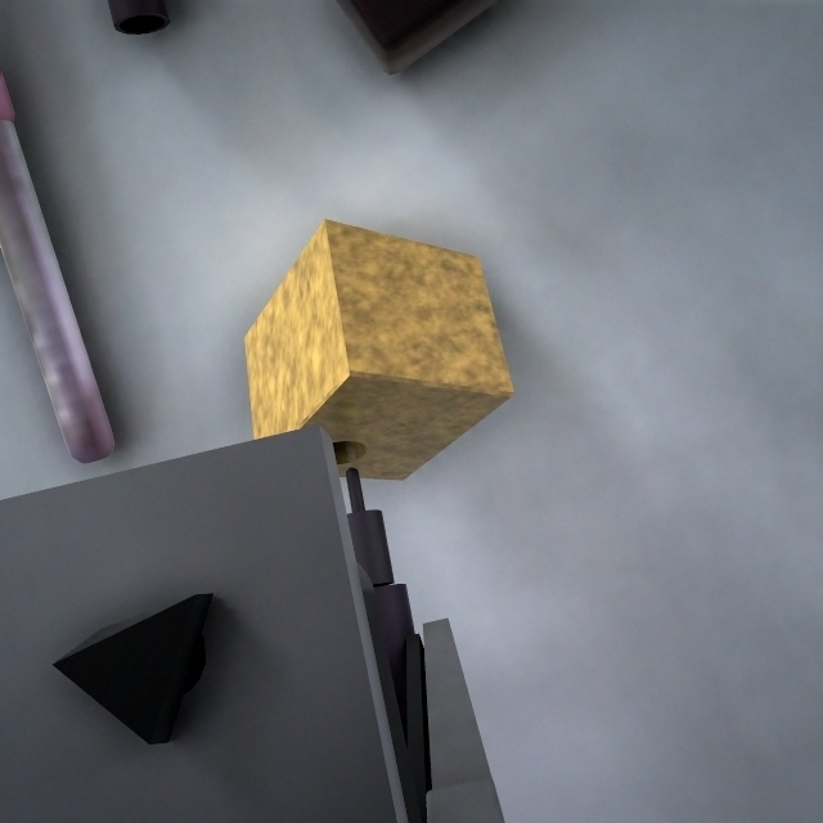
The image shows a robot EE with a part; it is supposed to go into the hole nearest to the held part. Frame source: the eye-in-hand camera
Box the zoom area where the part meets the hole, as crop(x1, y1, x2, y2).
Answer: crop(260, 410, 470, 620)
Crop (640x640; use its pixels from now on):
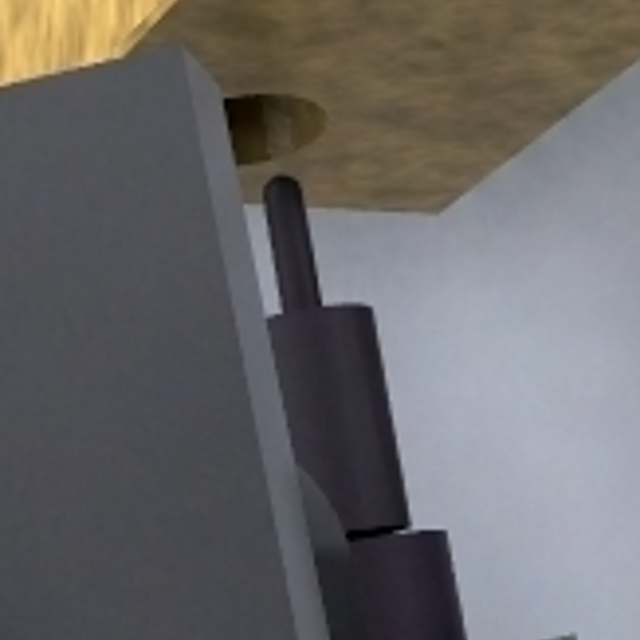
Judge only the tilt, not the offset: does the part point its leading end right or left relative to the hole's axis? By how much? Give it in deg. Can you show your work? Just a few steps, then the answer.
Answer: Leading end at (279, 175)
10 mm back along its center line: (309, 352)
If it were straight, that would be at (305, 346)
The difference has a component of 3.3 px right
At about 18.66 px/mm, that's 3.3 / 18.66 = 0.2 mm
Its back end leans asin(0.2 / 10) = 1° that way, so its leading end points left
Answer: Left, 1°
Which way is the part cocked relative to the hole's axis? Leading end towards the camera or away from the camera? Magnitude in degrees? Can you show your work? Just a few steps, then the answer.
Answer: If it were straight, the part would be seen about 68° from end-on
It's seen about 77° from end-on
Its back end leans 77 - 68 = 9° away from the camera, so its leading end points towards the camera
Answer: Towards, 9°
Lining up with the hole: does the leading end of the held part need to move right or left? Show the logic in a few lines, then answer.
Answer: Leading end at (279, 175), hole at (240, 132)
Gap along the axis ≈ 2.9 mm
Pushed straight in, it lands at (272, 127)
Its miss has a component of 31.5 px right
Scale that way ≈ 18.01 px/mm
Offset = 31.5 / 18.01 = 1.7 mm
Answer: Left
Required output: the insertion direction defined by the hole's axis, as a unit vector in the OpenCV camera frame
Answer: [-0.17, -0.89, 0.43]
